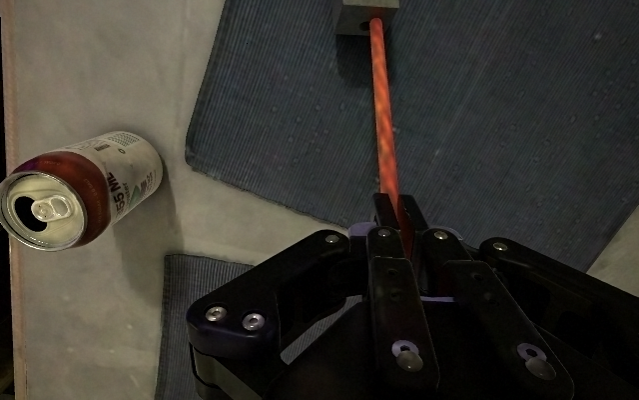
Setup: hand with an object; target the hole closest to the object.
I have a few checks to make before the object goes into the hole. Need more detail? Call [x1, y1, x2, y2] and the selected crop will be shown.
[320, 0, 420, 100]
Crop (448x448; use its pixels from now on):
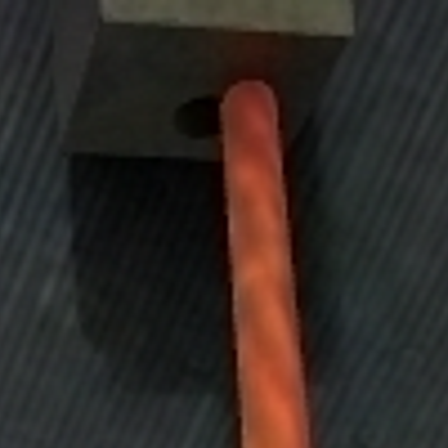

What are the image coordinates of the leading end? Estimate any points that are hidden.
(248, 104)

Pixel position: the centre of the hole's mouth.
(204, 117)

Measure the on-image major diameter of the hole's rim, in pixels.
69 px

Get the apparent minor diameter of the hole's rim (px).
40 px

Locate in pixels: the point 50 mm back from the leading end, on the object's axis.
(264, 302)

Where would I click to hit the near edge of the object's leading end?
(246, 78)

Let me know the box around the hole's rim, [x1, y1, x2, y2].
[170, 96, 239, 137]

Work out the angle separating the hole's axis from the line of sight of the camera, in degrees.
57°

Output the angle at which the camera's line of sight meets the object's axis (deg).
31°

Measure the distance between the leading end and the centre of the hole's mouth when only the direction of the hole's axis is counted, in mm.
3.9 mm

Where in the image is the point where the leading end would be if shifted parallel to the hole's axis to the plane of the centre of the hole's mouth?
(246, 82)

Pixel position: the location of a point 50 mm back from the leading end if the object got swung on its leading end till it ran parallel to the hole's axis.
(268, 401)

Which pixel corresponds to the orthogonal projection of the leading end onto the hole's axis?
(206, 139)

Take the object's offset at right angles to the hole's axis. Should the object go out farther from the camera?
Yes

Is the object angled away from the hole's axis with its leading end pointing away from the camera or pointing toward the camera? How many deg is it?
Away, 26°
